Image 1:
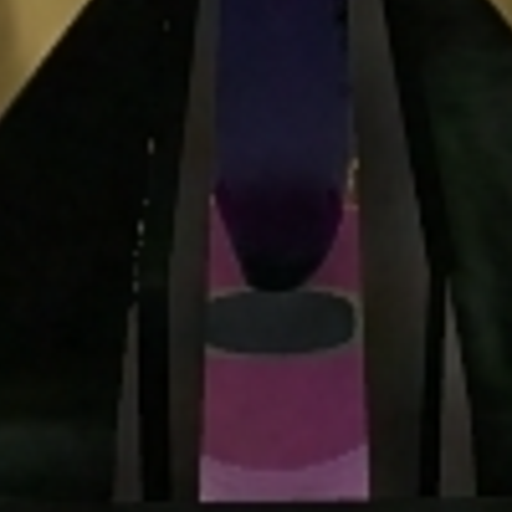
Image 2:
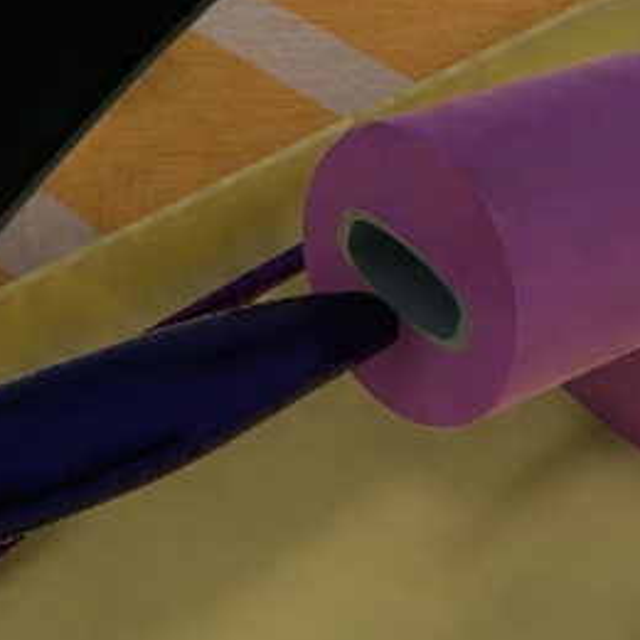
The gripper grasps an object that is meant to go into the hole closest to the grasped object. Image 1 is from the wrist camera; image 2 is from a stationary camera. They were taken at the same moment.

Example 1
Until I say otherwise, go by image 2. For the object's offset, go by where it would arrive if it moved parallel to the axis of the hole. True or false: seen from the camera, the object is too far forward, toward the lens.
False
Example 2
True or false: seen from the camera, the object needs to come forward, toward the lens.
True
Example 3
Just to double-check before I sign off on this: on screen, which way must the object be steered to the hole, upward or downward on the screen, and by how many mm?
Upward, 3.1 mm
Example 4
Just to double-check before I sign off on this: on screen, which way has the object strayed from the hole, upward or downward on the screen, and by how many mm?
Downward, 3.1 mm
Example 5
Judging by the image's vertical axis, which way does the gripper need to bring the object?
Up
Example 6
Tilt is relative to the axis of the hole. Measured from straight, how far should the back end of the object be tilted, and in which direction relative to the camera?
3°, toward the camera
